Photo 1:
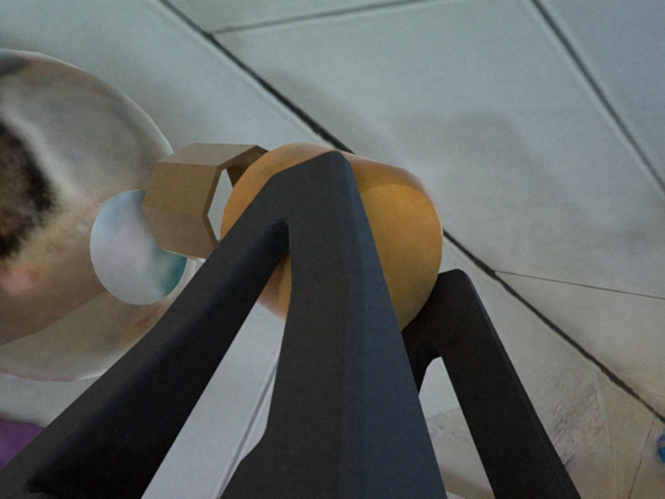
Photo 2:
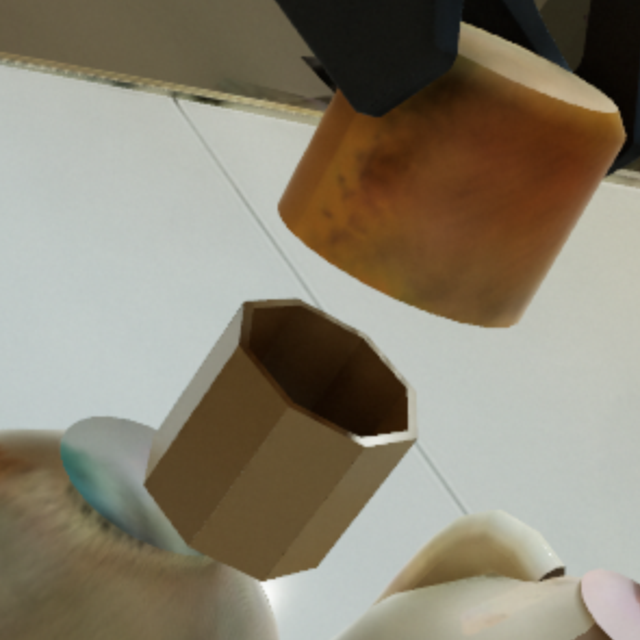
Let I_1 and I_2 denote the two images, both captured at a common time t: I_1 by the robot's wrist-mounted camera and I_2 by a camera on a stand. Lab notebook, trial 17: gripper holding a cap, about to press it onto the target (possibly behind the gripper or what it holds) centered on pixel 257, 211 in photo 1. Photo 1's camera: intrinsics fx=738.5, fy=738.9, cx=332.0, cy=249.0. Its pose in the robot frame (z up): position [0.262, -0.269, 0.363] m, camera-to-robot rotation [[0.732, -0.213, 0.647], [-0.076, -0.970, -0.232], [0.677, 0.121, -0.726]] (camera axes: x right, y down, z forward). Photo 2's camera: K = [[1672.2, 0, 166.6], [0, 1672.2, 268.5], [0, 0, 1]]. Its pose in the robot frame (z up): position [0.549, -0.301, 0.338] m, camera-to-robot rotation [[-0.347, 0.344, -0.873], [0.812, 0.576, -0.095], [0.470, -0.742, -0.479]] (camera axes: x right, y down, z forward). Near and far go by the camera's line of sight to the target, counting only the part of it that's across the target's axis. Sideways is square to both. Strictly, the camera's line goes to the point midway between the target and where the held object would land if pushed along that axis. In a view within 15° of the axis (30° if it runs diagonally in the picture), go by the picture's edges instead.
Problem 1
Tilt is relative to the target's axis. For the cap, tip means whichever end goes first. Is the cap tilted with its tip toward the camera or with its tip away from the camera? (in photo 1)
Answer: It's tilted 5° with its tip away from the camera.
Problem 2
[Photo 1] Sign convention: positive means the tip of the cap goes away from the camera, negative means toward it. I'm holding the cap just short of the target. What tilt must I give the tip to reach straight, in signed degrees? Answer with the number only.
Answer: -5
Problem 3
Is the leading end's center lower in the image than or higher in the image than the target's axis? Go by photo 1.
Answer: lower
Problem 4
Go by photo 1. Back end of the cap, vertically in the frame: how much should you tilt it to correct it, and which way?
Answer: 11°, up
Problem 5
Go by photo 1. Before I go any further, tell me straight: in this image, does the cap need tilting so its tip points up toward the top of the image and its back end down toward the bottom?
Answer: No
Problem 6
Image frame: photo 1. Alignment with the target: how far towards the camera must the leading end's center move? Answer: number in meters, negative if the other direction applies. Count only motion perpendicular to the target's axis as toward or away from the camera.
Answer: -0.0031
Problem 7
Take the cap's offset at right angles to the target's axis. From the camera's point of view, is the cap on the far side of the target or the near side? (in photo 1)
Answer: The near side
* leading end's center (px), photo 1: (295,226)
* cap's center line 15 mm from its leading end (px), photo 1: (338,248)
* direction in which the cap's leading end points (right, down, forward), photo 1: [-0.57, -0.30, 0.76]
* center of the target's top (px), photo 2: (330,368)
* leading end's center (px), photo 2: (399,258)
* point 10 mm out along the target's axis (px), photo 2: (370,312)
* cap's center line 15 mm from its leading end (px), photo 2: (451,154)
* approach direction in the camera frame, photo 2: [-0.47, 0.74, 0.48]
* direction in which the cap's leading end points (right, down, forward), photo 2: [-0.38, 0.86, 0.33]
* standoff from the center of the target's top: 0.0169 m
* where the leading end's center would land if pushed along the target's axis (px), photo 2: (330,353)
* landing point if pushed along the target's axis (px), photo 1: (245,218)
